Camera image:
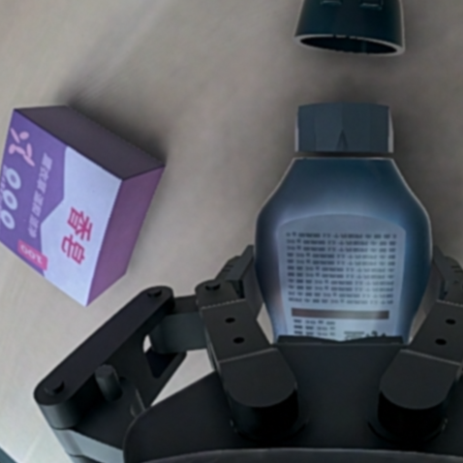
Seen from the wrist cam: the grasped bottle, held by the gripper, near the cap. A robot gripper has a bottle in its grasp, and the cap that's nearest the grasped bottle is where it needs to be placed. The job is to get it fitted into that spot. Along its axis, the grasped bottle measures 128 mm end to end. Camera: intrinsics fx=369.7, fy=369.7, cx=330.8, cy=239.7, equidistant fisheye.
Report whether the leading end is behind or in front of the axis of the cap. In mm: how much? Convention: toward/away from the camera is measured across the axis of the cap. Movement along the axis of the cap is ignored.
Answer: Can't tell exactly from this view: probably between 6.0 mm in front and 4.0 mm behind. I'd look again from closer, or from another side.

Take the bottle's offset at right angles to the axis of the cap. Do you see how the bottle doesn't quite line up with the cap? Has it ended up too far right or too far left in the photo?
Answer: It's ended up too far right.

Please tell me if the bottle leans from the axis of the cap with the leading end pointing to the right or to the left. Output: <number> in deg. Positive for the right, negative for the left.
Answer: -5

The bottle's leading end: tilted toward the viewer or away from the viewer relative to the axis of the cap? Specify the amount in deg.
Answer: Away, 8 deg
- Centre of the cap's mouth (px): [348, 45]
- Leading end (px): [343, 108]
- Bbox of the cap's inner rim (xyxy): [300, 36, 397, 54]
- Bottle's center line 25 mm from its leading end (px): [343, 176]
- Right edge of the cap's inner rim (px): [396, 51]
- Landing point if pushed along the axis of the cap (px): [350, 45]
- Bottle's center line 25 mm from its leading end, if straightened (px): [337, 175]
